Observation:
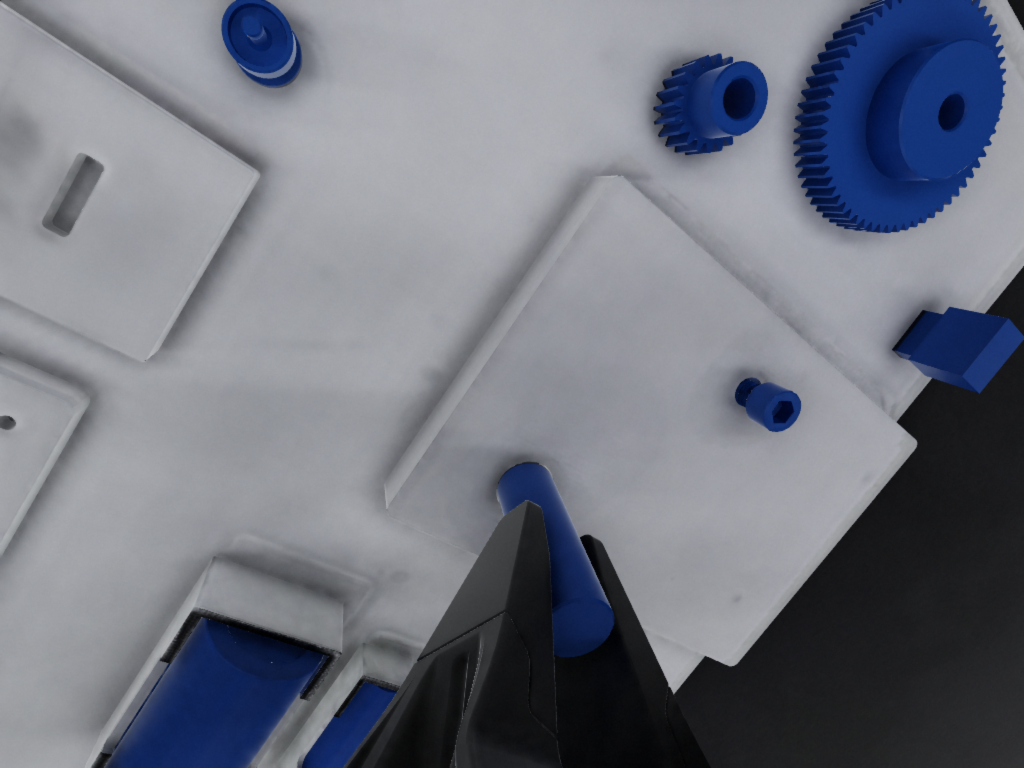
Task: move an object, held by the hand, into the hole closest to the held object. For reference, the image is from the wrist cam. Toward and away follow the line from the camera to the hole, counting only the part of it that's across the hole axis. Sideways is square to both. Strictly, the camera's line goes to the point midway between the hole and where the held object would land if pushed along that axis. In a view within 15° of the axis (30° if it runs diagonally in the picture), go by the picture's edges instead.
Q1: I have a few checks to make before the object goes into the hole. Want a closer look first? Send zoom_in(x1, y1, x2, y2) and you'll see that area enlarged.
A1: zoom_in(430, 390, 670, 630)
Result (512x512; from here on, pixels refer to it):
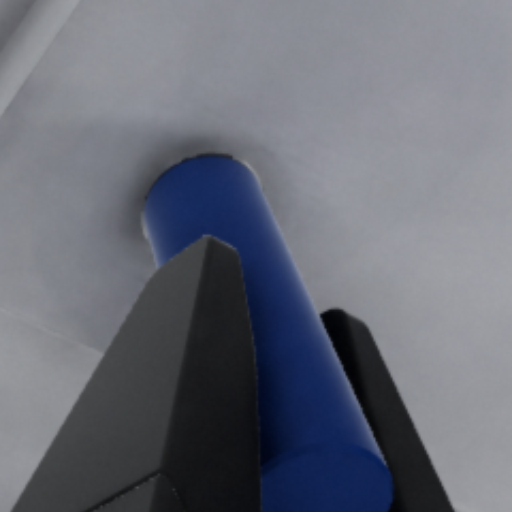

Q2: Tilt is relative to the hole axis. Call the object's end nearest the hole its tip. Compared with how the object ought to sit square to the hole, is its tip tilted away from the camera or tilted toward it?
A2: Toward it

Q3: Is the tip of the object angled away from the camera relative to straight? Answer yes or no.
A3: no

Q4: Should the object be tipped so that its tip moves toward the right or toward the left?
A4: Its tip should move toward the left.

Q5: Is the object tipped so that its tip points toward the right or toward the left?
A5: Its tip points toward the right.

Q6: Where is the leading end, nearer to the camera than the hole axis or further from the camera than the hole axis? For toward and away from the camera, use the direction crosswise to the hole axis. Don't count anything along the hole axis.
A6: Nearer

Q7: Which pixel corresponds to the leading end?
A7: (202, 204)

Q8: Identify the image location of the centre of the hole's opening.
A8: (204, 211)

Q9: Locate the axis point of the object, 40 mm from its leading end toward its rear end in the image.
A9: (286, 437)

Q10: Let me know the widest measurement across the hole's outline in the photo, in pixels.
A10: 128 px

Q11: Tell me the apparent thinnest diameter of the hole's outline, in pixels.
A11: 106 px

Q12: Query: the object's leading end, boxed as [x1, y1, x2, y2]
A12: [143, 152, 261, 254]

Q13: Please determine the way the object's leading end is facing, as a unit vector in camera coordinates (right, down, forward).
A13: [-0.18, -0.40, 0.90]

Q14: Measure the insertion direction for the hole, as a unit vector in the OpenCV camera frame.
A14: [-0.26, -0.33, 0.91]

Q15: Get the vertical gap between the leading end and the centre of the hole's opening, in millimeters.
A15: 3.3 mm

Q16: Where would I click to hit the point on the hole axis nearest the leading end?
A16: (211, 223)

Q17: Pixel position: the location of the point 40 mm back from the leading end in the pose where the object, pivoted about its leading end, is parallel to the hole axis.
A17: (318, 408)

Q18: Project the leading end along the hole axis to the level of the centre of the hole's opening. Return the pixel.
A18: (195, 192)

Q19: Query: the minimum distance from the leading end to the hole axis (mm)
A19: 3.2 mm
